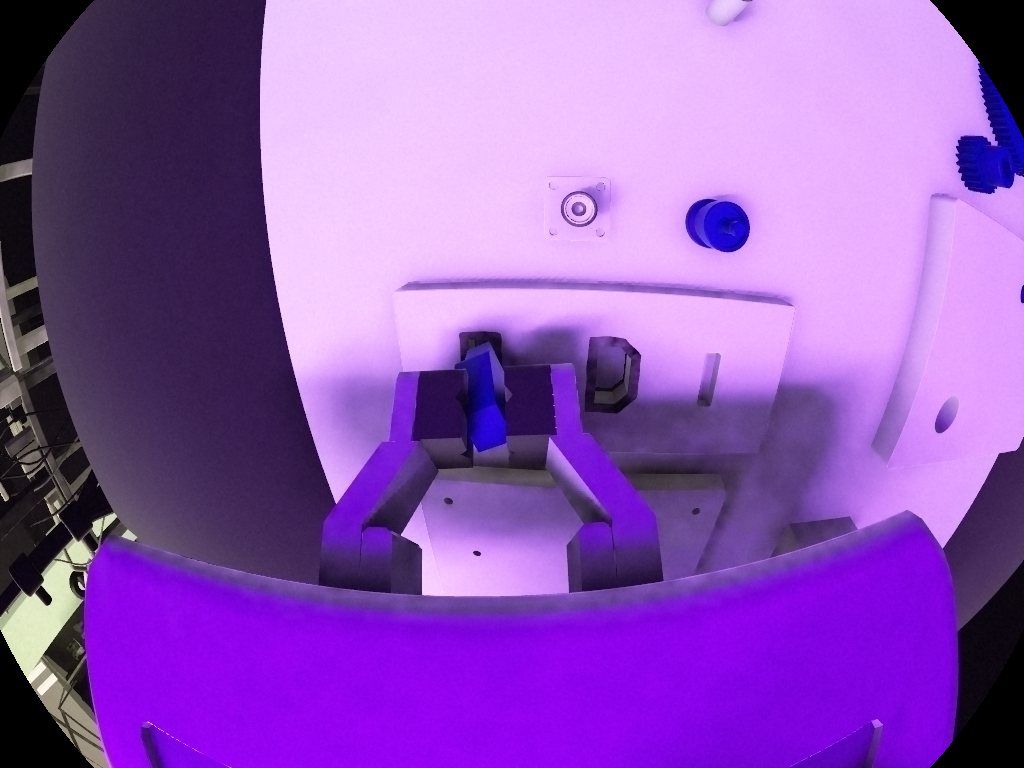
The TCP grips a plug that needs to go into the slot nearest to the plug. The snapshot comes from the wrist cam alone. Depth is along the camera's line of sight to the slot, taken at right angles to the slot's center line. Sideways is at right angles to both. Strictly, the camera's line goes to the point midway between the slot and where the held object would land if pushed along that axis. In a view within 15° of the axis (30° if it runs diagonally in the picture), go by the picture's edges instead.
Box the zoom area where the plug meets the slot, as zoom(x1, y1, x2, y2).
zoom(410, 310, 550, 450)
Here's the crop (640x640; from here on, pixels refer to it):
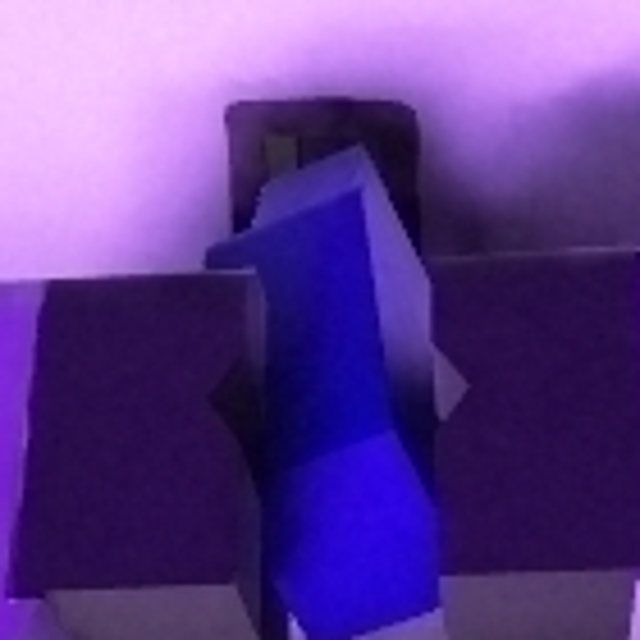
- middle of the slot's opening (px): (329, 282)
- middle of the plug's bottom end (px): (379, 297)
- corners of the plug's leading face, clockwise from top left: (263, 184), (362, 142), (489, 404), (395, 439)
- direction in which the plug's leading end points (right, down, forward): [0.00, -0.45, 0.89]
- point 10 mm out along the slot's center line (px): (294, 353)
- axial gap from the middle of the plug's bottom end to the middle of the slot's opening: 4.2 mm
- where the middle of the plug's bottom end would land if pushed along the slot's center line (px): (391, 268)
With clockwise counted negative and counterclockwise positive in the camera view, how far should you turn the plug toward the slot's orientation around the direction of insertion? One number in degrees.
-22°
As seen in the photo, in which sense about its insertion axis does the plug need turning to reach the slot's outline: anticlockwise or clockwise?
clockwise
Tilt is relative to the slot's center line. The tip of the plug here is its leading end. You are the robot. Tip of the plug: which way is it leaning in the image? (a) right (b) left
b
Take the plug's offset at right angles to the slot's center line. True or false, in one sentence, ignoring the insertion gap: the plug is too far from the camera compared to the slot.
False, it is not too far from the camera.
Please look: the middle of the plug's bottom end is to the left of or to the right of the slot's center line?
right
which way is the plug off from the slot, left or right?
right
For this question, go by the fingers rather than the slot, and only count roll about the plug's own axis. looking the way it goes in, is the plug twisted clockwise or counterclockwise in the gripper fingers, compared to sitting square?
counterclockwise
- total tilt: 7°
